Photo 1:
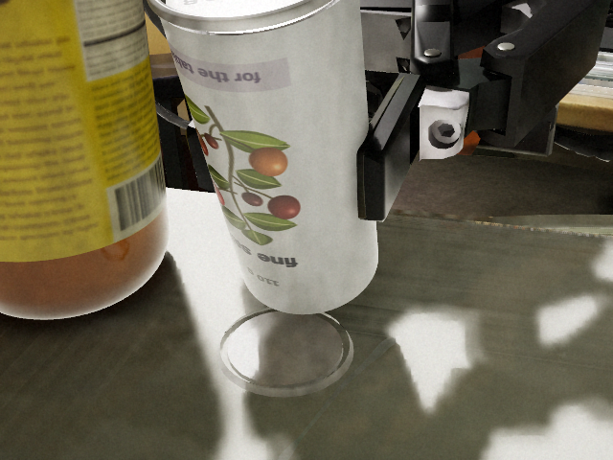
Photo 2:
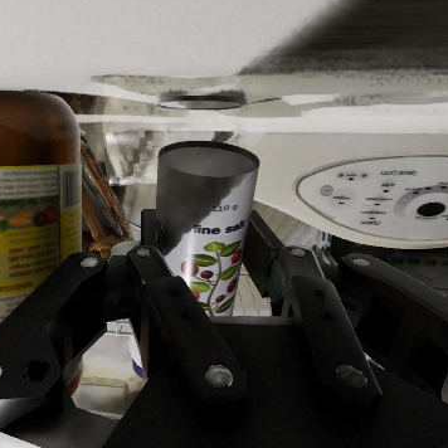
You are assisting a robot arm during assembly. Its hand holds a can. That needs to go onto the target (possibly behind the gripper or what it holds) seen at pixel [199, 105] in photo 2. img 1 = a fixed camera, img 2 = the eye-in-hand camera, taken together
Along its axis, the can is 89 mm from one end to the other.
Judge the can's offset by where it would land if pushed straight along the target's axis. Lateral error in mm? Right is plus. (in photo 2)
5 mm

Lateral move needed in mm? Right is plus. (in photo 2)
-5 mm

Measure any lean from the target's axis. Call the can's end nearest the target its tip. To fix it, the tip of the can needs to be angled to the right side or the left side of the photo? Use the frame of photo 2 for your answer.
It needs to be angled to the left side.

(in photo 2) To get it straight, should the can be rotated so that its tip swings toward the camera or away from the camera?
Away from the camera

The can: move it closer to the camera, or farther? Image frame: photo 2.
Farther
